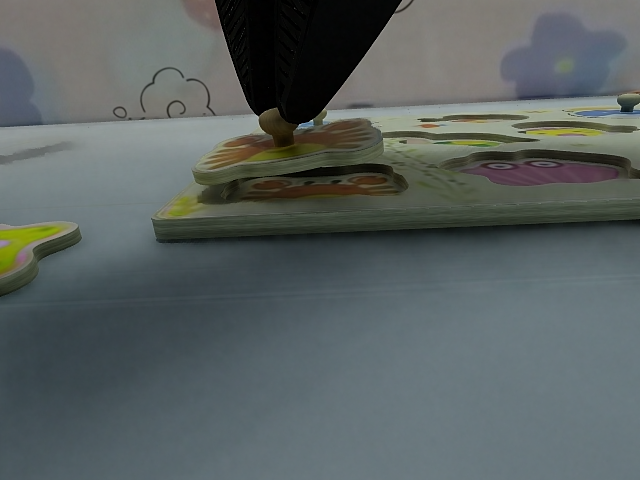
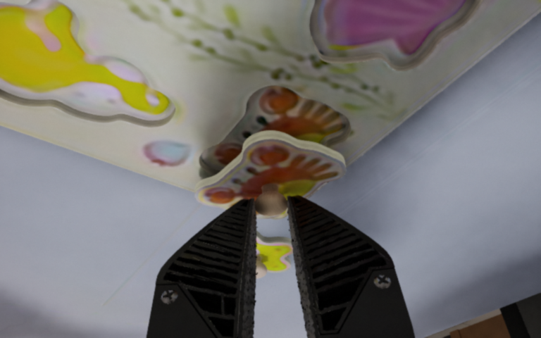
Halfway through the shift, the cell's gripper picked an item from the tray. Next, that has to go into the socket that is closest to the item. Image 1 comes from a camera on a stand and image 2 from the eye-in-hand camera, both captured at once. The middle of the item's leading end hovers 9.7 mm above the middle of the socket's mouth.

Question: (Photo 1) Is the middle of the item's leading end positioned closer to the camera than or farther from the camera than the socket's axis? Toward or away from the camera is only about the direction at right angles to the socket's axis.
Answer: closer
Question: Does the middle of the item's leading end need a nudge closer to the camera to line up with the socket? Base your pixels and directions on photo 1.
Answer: no
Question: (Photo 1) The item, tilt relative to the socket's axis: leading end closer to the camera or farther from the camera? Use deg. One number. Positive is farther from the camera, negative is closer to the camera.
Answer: 4.5
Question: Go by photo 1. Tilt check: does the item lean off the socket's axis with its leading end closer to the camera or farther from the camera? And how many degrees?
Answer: farther, 4.5°
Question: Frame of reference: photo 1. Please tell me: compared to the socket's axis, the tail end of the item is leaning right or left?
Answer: left
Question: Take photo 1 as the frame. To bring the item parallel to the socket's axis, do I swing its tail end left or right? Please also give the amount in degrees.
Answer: right, 6.4°
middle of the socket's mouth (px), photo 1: [315, 179]
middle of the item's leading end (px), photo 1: [290, 153]
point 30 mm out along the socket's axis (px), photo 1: [309, 86]
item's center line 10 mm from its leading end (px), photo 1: [284, 122]
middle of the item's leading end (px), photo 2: [266, 177]
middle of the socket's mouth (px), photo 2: [271, 147]
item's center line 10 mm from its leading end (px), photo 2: [267, 198]
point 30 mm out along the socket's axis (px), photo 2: [275, 207]
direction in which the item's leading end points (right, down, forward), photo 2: [-0.05, -0.85, 0.52]
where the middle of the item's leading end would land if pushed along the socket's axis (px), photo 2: [265, 159]
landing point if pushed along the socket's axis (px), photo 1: [292, 182]
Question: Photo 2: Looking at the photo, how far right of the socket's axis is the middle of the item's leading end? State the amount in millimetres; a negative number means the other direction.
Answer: -2.8
